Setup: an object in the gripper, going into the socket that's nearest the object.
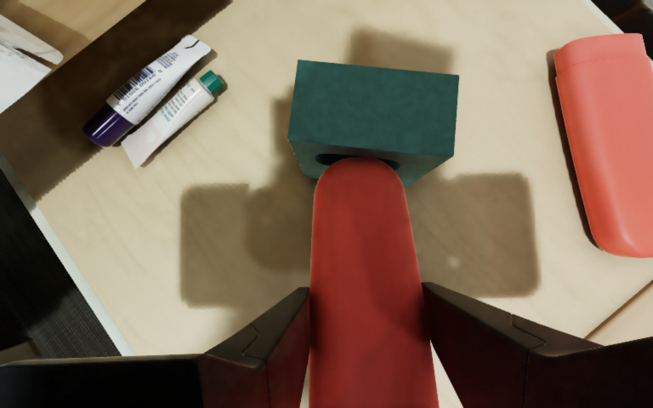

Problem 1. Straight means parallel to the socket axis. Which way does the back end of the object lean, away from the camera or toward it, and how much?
Toward the camera, 7 degrees.
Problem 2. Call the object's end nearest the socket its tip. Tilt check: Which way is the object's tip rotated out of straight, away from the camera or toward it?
The tip is rotated 7° away from the camera.
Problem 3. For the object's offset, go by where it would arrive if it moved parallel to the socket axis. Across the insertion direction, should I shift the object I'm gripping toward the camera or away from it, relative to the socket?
I should shift it away from the camera.
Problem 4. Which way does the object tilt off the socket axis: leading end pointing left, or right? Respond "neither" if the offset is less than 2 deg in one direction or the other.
left
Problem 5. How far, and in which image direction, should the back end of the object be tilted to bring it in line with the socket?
9° to the left
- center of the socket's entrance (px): (356, 163)
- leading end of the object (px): (356, 161)
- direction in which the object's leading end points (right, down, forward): [-0.04, -0.97, 0.23]
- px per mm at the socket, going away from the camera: 0.6
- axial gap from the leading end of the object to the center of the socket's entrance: 1 mm
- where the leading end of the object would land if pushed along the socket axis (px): (356, 158)
